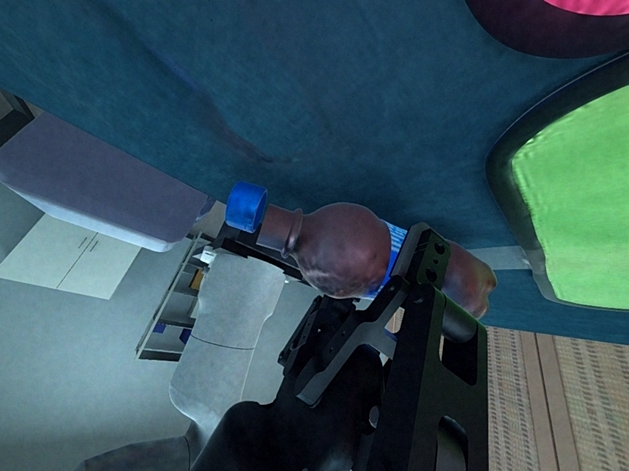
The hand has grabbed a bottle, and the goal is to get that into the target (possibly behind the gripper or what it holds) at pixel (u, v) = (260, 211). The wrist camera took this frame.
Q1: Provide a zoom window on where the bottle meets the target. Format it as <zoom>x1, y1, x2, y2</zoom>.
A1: <zoom>220, 130, 470, 380</zoom>
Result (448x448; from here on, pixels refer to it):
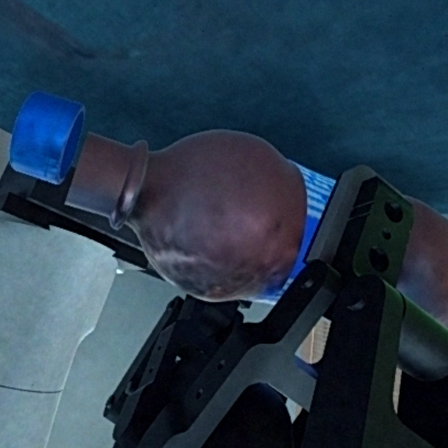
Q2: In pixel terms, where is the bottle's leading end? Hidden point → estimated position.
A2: [75, 167]
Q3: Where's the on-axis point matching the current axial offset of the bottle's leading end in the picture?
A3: [85, 149]
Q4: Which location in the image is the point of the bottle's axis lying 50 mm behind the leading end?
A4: [211, 212]
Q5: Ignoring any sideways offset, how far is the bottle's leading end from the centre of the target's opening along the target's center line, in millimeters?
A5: 4.8 mm
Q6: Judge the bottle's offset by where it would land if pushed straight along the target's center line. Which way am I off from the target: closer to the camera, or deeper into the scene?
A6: Closer to the camera.
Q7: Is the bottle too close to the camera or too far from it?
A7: Too close
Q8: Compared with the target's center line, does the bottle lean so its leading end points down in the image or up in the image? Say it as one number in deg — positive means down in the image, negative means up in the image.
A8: 0
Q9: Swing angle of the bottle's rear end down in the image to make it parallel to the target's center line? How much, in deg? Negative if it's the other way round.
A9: 0
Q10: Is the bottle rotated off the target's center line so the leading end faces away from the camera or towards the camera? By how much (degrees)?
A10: towards, 5°
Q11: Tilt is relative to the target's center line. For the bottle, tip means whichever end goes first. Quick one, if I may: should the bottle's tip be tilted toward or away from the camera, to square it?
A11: Away
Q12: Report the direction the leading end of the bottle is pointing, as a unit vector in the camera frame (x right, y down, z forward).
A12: [-0.92, -0.31, -0.23]
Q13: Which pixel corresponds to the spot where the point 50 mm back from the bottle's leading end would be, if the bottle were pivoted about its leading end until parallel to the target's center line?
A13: [215, 212]
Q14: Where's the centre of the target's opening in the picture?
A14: [72, 145]
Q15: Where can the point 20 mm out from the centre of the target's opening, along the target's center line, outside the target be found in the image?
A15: [125, 162]
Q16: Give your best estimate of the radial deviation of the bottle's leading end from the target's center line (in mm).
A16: 12.5 mm
